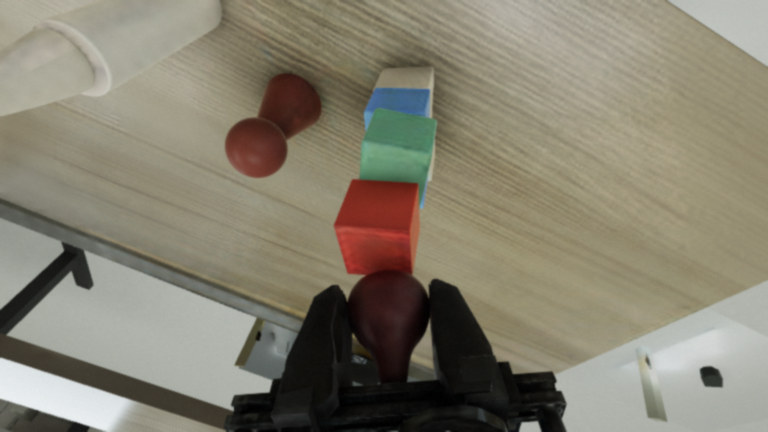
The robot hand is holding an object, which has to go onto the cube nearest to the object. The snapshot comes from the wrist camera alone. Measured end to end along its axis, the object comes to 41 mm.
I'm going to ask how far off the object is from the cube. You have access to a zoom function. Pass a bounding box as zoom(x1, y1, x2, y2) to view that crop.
zoom(250, 130, 540, 420)
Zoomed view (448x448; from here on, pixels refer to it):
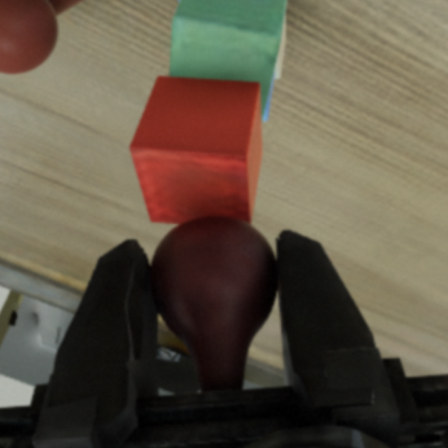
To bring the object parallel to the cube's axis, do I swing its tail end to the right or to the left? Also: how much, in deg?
left, 13.3 deg
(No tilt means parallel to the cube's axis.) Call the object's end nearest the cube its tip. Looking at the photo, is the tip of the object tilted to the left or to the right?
To the left.
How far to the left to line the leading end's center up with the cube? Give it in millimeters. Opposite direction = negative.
8
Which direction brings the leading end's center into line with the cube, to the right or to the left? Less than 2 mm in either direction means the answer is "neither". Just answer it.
left
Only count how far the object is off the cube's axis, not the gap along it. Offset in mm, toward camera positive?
-13 mm
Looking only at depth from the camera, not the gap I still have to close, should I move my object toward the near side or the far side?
Toward the near side.
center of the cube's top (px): (192,192)
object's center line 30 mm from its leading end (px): (219,356)
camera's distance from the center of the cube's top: 14.8 cm
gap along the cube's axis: 6 mm
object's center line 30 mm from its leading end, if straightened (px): (189,354)
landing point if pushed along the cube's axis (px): (215,229)
